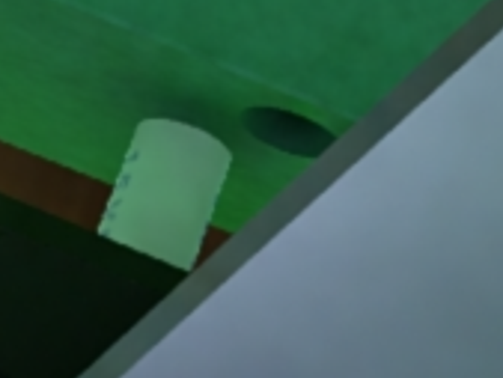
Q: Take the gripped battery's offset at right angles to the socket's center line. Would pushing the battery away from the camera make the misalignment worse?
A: Yes

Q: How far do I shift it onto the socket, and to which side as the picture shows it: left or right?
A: 9.8 mm to the right

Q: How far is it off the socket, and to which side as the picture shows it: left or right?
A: 9.8 mm to the left
